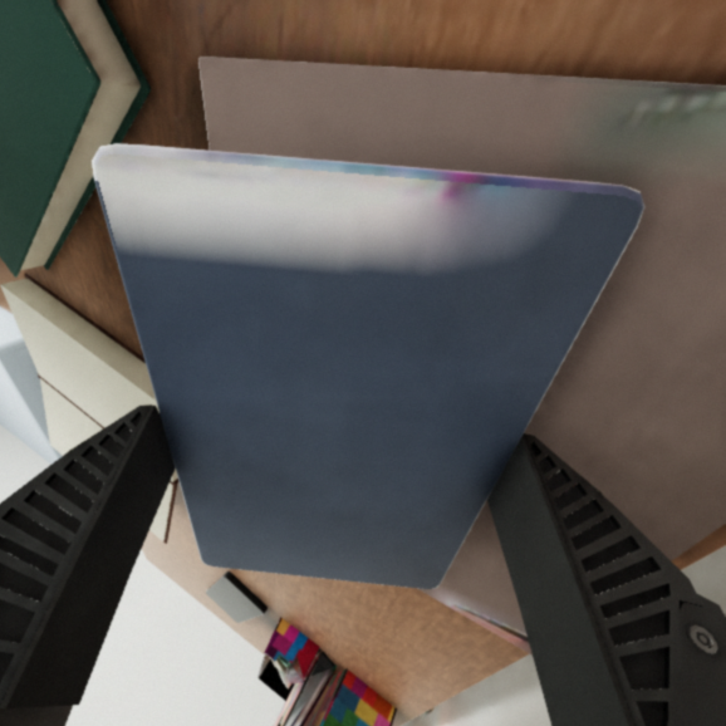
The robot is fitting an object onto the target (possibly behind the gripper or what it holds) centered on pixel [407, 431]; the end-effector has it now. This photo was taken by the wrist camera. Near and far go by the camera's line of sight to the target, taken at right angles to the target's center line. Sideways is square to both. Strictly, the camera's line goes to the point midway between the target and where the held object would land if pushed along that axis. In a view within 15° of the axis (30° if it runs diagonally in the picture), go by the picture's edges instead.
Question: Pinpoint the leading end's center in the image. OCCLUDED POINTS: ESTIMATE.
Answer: (334, 432)
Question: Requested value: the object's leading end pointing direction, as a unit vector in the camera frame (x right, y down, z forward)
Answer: [0.07, -0.59, 0.81]
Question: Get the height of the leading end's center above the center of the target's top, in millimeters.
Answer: 40.4 mm
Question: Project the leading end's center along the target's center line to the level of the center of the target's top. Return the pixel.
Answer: (380, 377)
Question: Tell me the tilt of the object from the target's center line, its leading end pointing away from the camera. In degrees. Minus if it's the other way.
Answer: 10
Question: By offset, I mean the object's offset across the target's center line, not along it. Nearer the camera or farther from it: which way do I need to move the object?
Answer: Farther from it.
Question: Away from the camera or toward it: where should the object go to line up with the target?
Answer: Away from it
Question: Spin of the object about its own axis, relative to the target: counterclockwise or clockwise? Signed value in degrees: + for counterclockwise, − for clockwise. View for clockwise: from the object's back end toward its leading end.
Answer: 0
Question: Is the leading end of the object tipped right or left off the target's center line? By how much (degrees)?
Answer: left, 24°
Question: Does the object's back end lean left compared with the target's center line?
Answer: no
